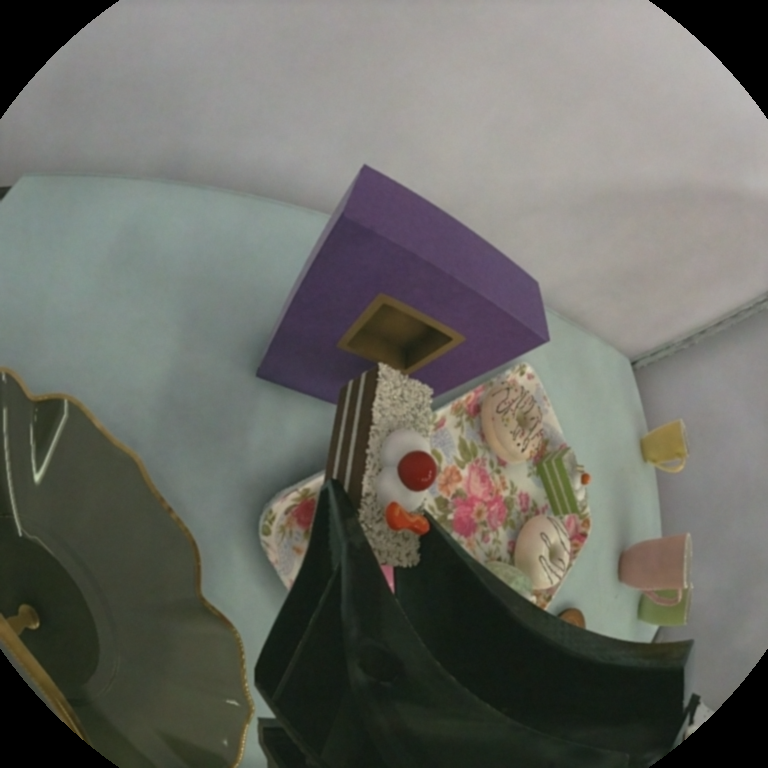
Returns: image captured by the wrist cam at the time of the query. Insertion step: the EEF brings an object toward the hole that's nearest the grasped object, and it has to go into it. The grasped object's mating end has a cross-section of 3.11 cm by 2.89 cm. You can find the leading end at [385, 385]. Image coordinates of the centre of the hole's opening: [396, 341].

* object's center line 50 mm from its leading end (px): [372, 504]
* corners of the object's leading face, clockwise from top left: [338, 384], [380, 359], [434, 386], [388, 405]
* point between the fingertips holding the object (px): [376, 489]
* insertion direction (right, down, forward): [0.13, -0.88, 0.45]
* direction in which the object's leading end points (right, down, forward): [0.10, -0.88, 0.46]
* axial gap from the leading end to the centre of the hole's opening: 14.0 mm
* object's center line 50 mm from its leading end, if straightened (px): [368, 503]
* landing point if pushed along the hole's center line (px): [389, 357]
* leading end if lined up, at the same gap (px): [392, 370]
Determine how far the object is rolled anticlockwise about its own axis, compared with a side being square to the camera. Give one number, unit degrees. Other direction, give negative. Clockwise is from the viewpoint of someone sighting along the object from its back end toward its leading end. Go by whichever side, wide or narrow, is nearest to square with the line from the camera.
-35.2
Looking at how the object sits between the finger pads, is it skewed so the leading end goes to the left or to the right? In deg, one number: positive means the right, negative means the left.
-0.7
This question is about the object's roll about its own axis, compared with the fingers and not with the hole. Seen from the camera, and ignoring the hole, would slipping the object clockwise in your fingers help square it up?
No
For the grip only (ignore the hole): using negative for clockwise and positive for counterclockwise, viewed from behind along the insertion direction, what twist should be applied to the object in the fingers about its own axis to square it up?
7.3°
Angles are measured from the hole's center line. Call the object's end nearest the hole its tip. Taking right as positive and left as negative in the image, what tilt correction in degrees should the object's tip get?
1.7°
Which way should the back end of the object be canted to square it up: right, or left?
It should be canted left.
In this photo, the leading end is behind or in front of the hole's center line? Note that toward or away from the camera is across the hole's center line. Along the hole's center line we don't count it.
behind
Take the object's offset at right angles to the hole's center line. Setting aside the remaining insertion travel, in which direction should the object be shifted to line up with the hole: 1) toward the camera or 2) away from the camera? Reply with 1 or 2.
1
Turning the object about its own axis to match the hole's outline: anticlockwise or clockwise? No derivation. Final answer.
anticlockwise
